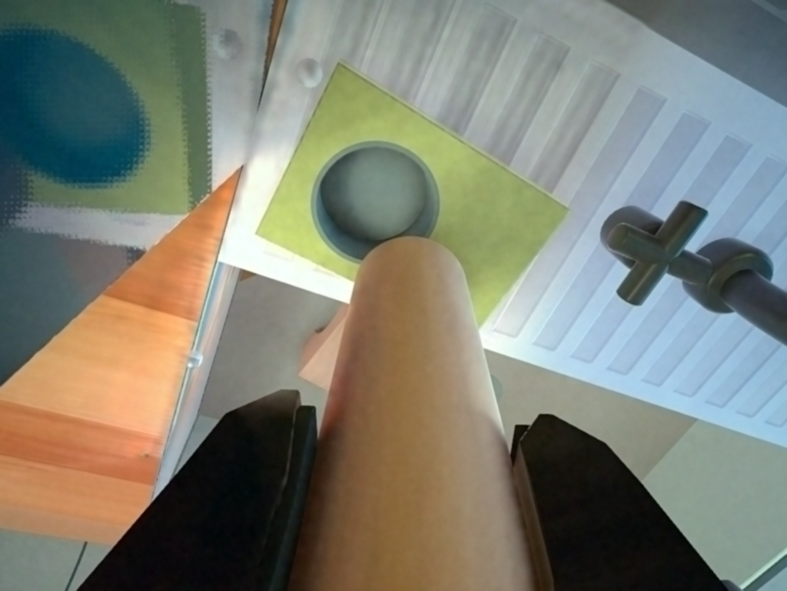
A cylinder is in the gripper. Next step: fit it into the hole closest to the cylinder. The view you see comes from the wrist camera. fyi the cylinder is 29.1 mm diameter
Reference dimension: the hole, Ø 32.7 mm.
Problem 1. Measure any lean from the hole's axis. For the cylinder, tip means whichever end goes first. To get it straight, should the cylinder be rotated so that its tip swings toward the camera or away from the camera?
Toward the camera
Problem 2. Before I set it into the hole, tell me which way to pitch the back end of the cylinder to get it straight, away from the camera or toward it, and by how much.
Away from the camera by 2°
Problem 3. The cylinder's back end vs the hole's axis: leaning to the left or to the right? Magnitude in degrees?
Left, 6°
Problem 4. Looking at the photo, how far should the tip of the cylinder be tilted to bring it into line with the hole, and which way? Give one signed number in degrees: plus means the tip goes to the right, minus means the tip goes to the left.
-6°
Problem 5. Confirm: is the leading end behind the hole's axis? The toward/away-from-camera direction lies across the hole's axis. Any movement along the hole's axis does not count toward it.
Yes
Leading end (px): (410, 288)
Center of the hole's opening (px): (375, 207)
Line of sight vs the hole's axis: 18°
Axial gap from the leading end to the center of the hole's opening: 17.2 mm
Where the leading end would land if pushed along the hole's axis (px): (404, 261)
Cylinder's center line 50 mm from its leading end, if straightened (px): (440, 425)
